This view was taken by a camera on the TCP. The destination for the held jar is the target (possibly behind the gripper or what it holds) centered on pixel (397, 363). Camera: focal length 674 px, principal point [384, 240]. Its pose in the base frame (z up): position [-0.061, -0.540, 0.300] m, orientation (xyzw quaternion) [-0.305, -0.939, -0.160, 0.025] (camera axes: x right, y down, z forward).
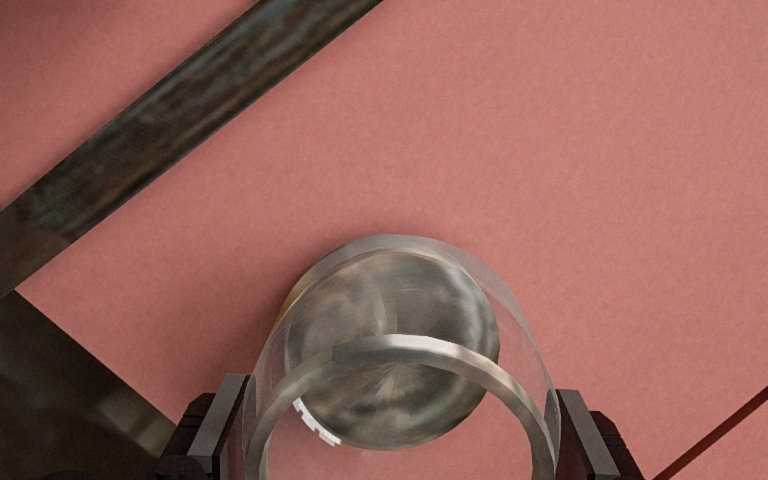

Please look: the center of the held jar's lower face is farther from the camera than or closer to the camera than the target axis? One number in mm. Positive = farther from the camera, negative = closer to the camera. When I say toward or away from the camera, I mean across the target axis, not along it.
-7
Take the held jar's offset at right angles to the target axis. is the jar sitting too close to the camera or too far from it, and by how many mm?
too close to the camera, 7 mm
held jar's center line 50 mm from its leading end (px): [399, 452]
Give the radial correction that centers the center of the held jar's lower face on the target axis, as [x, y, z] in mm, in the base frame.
[4.1, 6.1, 0.0]
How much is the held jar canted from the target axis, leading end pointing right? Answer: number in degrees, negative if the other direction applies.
+9.7
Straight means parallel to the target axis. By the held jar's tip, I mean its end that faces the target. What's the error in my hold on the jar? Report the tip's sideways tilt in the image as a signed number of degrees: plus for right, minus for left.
9.7°
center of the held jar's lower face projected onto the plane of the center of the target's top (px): [396, 342]
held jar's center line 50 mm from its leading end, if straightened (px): [438, 451]
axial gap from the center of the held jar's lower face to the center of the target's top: 8 mm
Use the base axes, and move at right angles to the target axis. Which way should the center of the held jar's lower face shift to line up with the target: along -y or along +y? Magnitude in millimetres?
+y, 6 mm
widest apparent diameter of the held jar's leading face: 239 px
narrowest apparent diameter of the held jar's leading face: 216 px
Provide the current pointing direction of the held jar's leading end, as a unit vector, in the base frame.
[-0.15, 0.10, -0.98]
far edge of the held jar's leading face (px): [436, 452]
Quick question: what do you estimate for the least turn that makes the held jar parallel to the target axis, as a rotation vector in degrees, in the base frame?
[-6, -8, 0]
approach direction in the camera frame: [-0.14, -0.29, 0.95]
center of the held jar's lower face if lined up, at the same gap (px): [401, 375]
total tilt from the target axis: 10.2 degrees
